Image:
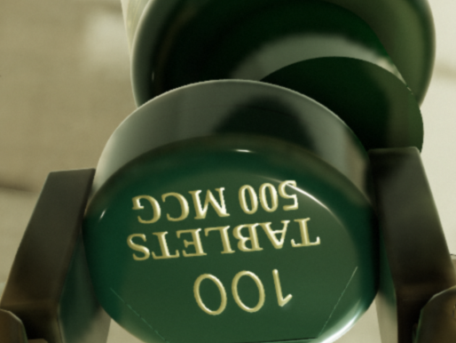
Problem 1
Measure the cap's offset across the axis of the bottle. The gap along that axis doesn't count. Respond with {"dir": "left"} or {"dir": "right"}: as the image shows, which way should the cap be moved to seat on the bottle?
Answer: {"dir": "right"}
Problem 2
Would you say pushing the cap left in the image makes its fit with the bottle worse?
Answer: Yes
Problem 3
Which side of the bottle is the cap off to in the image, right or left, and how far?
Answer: Left, 13 mm
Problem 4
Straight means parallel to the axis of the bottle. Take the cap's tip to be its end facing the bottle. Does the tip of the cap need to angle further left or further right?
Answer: Further left
